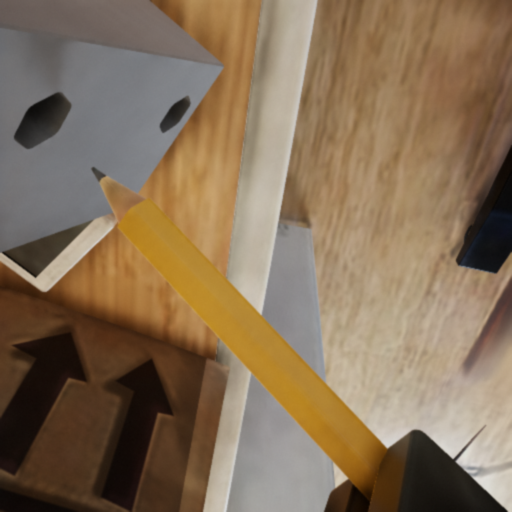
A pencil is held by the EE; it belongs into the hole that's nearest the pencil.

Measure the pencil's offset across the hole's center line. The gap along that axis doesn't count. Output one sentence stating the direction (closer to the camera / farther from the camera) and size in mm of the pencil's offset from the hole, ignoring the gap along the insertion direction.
The pencil is 3.9 mm farther from the camera.
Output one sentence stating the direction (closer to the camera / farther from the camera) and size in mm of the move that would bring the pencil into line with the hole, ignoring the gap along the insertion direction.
Move it 3.9 mm closer to the camera.
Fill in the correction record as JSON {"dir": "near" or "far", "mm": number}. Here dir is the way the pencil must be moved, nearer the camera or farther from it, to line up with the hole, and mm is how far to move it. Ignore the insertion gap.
{"dir": "near", "mm": 3.9}
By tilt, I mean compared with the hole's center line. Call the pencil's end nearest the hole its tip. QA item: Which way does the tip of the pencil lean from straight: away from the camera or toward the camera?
The tip leans 7° away from the camera.
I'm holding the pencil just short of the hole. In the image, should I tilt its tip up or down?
Down
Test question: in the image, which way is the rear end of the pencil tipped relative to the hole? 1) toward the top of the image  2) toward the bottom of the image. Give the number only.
2
